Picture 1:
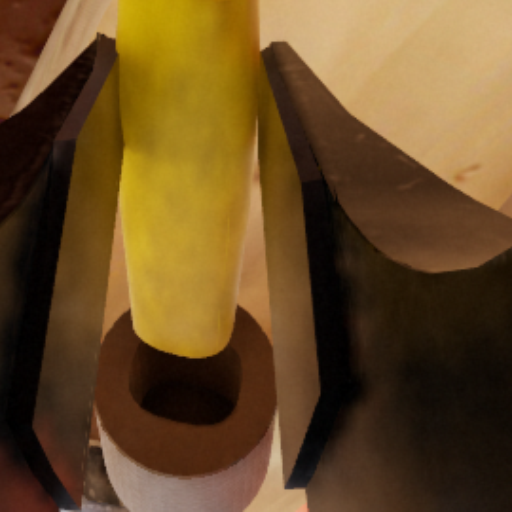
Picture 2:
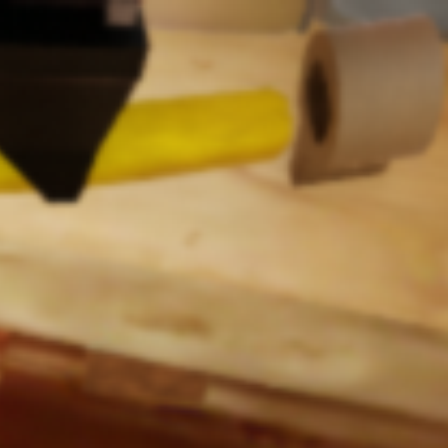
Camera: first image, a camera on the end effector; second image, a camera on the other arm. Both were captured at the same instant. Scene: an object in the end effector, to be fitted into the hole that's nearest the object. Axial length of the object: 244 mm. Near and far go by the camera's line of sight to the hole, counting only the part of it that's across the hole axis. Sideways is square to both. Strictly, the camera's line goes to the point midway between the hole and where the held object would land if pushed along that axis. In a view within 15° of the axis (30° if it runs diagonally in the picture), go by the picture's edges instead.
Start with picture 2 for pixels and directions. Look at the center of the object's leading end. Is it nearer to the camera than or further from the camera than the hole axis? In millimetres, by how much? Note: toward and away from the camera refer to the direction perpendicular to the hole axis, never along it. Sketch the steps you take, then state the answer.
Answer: Picture 2: leading end at x=287, y=122, hole at x=318, y=102
Picture 1: leading end at x=183, y=327, hole at x=185, y=374
Let g be the gap along the axis, d the offset away from picture 2's camera, and s the offset downward in picture 2
s ≈ 4.8 mm
In picture 2 it looks 10.7 mm out along the axis: 0.95 g + 0.33 d = 10.7
In picture 1 it looks -0.2 mm across the axis (right is positive): 0.73 d - 0.68 s = -0.2
Solving: g = 9.8 mm, d = 4.2 mm
Final answer: Further, 4.2 mm
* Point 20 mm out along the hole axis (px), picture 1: x=184, y=333
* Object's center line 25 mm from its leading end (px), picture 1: x=184, y=271
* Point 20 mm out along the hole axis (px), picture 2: x=263, y=110
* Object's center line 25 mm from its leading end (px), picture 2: x=219, y=131
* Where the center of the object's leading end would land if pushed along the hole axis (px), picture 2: x=314, y=118
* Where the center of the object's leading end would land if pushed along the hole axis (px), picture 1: x=184, y=348
